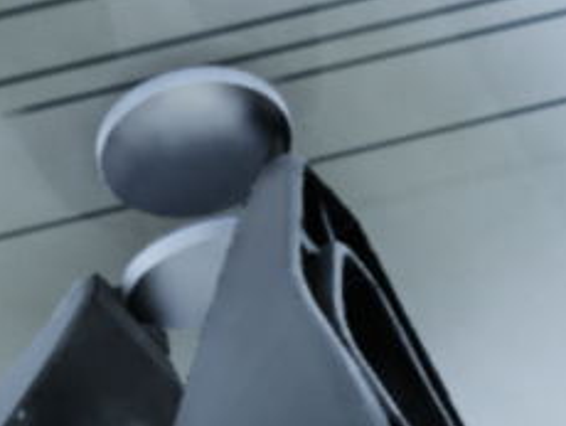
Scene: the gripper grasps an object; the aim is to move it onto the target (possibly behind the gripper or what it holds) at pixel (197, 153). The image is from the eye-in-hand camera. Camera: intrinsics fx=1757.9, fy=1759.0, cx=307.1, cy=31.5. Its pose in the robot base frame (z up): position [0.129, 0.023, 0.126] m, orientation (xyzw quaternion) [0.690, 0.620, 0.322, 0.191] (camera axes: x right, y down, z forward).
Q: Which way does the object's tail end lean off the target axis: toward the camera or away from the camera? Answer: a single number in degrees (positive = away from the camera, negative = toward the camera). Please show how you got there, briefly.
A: If it were straight, the object would be seen about 50° from end-on
It's seen about 63° from end-on
Its tail end leans 63 - 50 = 13° away from the camera, so its leading end points toward the camera
Answer: +13

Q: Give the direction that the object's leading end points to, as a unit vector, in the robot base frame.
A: [-0.21, -0.06, -0.98]

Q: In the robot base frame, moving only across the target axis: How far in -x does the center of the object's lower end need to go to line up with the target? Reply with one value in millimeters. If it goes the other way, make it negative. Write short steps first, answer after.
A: Move right ≈ 0.7 mm, along [-0.08, 1.00, 0.00]
Move away from the camera ≈ -11.9 mm, along [1.00, 0.08, 0.00]
x: 0.7 × -0.08 + -11.9 × 1.0 = -12.0 mm
Answer: +12.0

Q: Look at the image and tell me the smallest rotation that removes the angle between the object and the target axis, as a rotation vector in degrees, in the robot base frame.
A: [4, -12, 0]

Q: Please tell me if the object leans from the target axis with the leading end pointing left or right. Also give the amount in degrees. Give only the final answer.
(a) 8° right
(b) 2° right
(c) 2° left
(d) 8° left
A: c

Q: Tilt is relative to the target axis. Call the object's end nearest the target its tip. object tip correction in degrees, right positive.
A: 2

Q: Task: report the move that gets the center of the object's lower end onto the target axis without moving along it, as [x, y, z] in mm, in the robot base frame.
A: [-11.9, -0.3, 0.0]

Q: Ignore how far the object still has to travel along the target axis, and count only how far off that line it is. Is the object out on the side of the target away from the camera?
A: Yes

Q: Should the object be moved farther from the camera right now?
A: No

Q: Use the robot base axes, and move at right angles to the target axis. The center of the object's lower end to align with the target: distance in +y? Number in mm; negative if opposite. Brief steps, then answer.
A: Move right ≈ 0.7 mm, along [-0.08, 1.00, 0.00]
Move away from the camera ≈ -11.9 mm, along [1.00, 0.08, 0.00]
y: 0.7 × 1.0 + -11.9 × 0.08 = -0.3 mm
Answer: -0.3
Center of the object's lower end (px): (213, 256)
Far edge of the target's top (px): (211, 217)
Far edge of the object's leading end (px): (222, 297)
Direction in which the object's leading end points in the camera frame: [-0.27, -0.79, 0.55]
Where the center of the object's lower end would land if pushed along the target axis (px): (207, 230)
